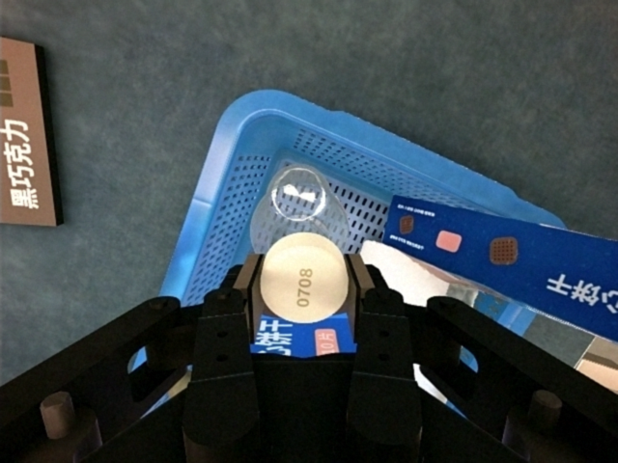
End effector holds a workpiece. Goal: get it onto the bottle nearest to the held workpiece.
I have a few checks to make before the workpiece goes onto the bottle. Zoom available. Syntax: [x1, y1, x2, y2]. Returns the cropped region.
[250, 190, 390, 330]
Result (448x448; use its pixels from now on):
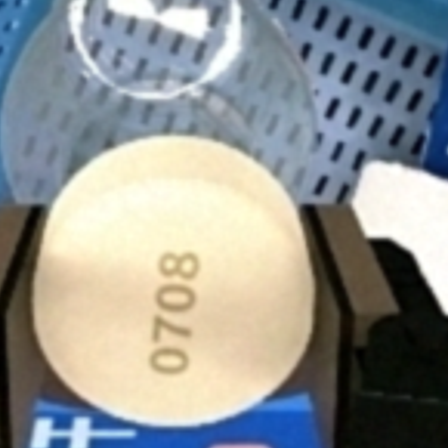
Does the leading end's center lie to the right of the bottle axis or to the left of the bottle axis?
right
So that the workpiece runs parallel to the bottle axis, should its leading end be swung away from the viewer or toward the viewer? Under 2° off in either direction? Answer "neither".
away
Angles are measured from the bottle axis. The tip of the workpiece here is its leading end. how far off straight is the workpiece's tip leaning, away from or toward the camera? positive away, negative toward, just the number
-7°
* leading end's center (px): (173, 250)
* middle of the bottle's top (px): (160, 196)
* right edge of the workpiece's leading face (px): (302, 249)
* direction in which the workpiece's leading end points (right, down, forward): [-0.01, -0.39, 0.92]
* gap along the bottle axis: 22 mm
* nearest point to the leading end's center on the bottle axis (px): (160, 248)
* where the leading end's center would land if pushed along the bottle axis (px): (172, 199)
